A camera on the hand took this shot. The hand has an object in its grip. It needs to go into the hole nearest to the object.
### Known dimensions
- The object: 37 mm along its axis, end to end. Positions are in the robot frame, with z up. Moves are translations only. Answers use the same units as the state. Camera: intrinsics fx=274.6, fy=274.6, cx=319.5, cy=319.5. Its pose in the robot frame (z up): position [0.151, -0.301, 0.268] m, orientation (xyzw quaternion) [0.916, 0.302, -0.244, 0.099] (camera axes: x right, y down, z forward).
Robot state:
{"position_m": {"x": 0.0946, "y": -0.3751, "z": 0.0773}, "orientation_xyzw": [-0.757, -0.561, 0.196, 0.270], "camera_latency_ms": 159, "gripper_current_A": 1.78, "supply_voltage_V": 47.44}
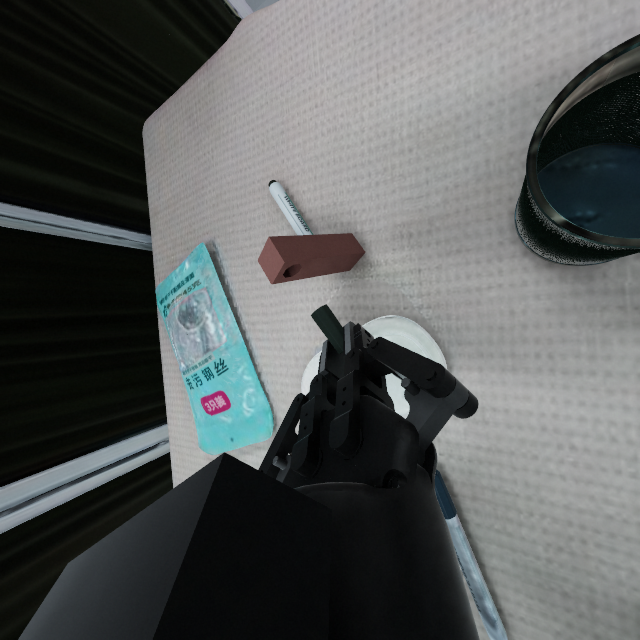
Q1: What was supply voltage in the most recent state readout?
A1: 47.44 V
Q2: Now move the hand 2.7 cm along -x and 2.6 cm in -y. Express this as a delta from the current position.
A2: {"x": -0.0270, "y": -0.0260, "z": 0.0000}
